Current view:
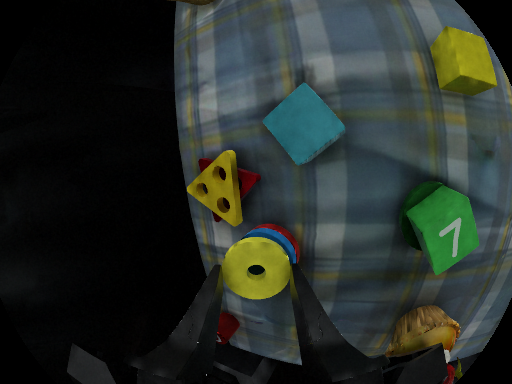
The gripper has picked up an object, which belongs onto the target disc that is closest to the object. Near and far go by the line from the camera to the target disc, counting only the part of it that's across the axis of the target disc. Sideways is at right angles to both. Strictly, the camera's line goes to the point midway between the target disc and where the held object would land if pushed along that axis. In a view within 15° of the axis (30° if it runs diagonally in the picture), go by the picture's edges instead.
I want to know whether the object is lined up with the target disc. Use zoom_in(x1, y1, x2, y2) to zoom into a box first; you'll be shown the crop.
zoom_in(200, 210, 330, 340)
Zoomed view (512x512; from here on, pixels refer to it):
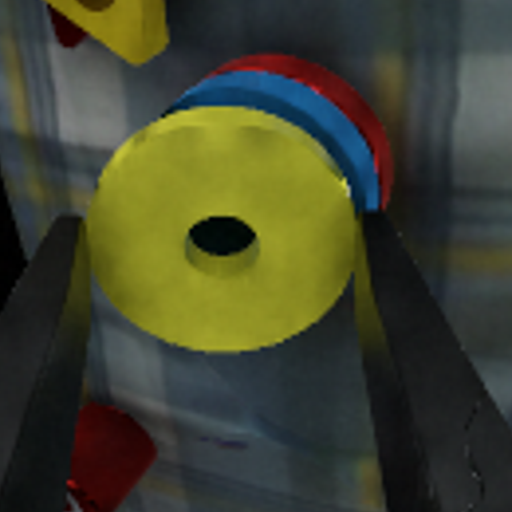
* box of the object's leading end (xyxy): [93, 104, 352, 327]
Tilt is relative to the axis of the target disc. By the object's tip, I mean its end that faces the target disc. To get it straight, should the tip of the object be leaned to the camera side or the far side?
Lean it 20° to the camera side.
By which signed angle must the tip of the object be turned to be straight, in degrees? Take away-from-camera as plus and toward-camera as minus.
-20°
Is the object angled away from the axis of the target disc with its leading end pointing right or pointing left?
left
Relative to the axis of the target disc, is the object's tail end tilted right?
yes
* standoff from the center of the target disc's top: 11 mm
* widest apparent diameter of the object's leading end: 259 px
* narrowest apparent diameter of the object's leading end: 222 px
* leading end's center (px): (222, 225)
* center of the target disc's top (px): (250, 197)
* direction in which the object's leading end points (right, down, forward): [0.03, -0.11, 0.99]
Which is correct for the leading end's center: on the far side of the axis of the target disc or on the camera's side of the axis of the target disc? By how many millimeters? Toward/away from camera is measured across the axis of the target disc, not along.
1 mm to the camera's side
